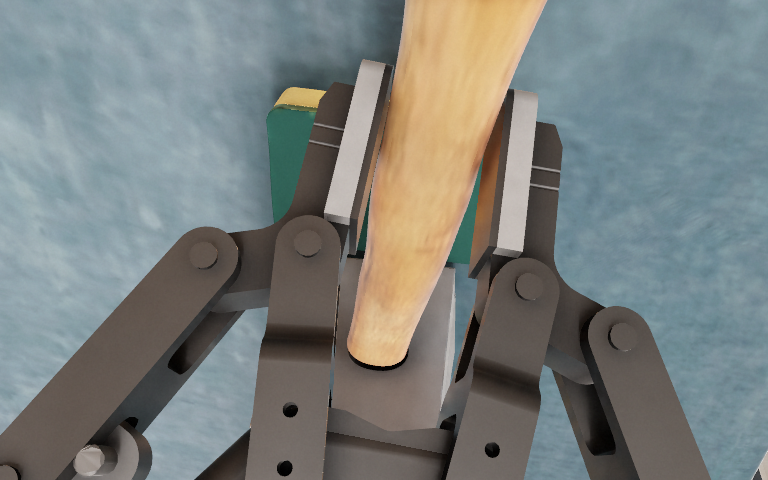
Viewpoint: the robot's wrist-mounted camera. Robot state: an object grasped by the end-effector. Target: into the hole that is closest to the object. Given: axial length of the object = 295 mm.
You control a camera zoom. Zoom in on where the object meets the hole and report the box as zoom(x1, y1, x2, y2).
zoom(300, 260, 450, 410)
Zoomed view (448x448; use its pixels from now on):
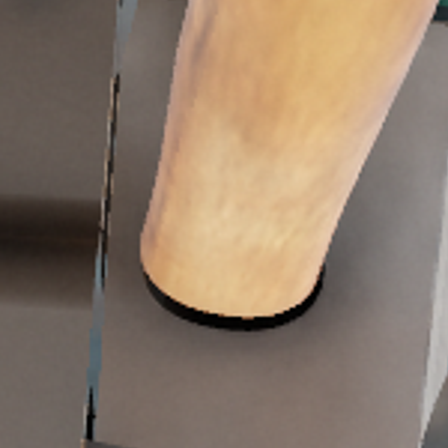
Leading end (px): [229, 255]
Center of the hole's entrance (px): [232, 265]
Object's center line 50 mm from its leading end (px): [254, 158]
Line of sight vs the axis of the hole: 18°
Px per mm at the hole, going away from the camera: 6.0
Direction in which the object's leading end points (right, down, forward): [-0.08, 0.41, 0.91]
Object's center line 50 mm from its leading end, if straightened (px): [195, 147]
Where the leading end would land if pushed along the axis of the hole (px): [232, 265]
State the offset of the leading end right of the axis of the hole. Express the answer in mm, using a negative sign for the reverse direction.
0.0
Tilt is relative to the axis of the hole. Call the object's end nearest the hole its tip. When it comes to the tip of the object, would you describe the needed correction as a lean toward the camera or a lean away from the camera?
Toward
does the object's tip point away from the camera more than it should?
yes
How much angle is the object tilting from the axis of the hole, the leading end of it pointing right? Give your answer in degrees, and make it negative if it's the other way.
-8
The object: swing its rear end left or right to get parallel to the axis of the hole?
Left
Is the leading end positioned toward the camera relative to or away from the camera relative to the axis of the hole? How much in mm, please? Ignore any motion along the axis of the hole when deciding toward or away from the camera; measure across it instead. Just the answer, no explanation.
Away, 0.1 mm
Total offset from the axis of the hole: 0.1 mm
